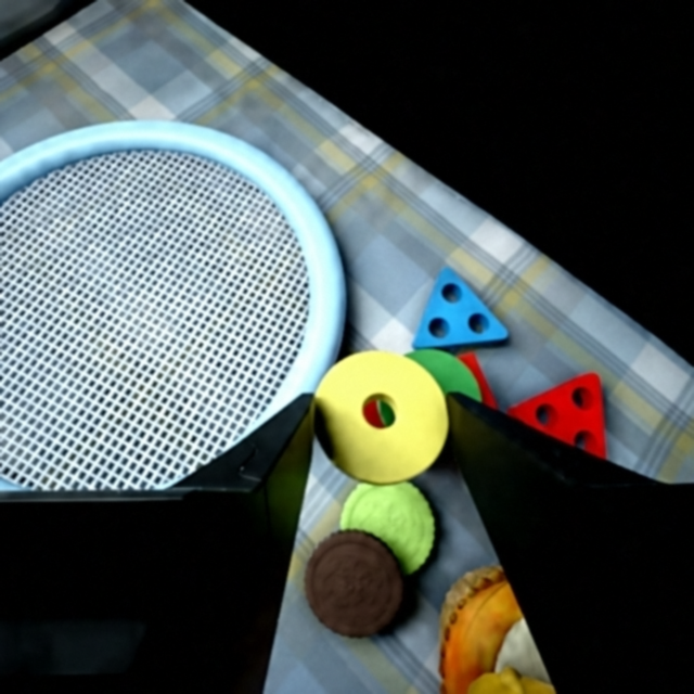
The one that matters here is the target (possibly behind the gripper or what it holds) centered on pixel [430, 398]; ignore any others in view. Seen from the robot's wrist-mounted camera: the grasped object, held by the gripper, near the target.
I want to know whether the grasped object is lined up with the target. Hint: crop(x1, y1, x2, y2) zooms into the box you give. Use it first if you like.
crop(150, 290, 530, 670)
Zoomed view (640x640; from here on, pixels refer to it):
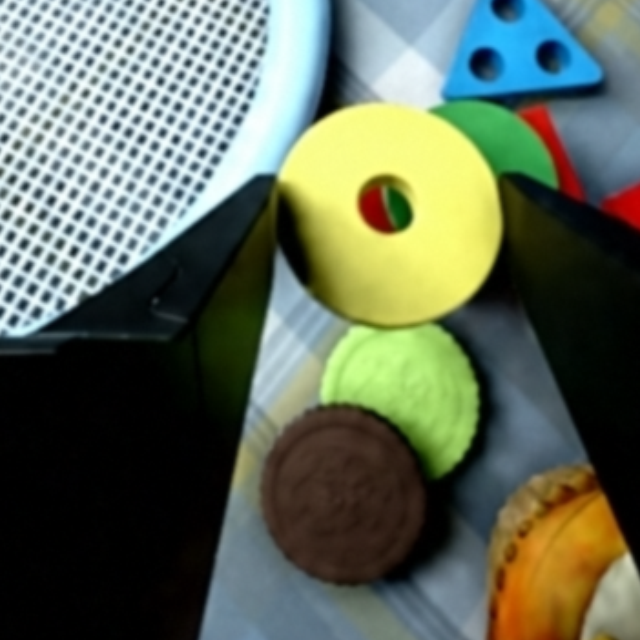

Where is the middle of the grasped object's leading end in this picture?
(384, 215)

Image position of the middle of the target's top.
(472, 183)

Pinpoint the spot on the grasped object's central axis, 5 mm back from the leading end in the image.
(387, 207)

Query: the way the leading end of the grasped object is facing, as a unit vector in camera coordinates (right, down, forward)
[-0.02, 0.48, 0.88]

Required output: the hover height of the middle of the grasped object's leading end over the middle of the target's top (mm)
24.3

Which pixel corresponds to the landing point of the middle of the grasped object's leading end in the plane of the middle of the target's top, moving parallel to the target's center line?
(373, 219)

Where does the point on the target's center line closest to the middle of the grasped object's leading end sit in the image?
(503, 172)

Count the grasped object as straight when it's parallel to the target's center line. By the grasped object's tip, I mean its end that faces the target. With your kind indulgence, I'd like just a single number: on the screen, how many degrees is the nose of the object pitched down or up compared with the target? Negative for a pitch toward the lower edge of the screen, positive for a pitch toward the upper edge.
-14°

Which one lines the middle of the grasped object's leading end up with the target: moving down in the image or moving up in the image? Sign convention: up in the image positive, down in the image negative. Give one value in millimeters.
8.8

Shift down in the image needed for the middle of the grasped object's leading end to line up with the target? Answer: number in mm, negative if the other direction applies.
-8.8

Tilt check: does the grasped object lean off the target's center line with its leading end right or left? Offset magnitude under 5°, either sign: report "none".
none
